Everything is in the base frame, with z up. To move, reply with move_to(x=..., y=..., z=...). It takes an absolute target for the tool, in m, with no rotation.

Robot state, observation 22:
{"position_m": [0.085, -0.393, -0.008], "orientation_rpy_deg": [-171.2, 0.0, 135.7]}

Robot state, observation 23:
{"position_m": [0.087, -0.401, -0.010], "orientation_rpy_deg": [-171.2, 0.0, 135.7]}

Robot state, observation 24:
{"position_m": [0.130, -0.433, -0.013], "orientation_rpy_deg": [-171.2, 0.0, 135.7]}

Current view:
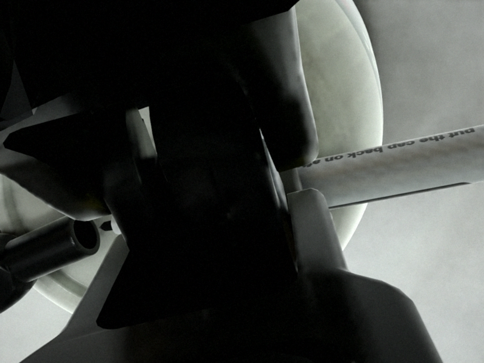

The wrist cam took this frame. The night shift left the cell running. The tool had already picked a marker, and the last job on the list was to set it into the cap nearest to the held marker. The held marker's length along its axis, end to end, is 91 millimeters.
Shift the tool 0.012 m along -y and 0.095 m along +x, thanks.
move_to(x=0.225, y=-0.445, z=-0.013)
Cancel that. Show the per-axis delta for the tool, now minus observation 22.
[0.045, -0.040, -0.005]
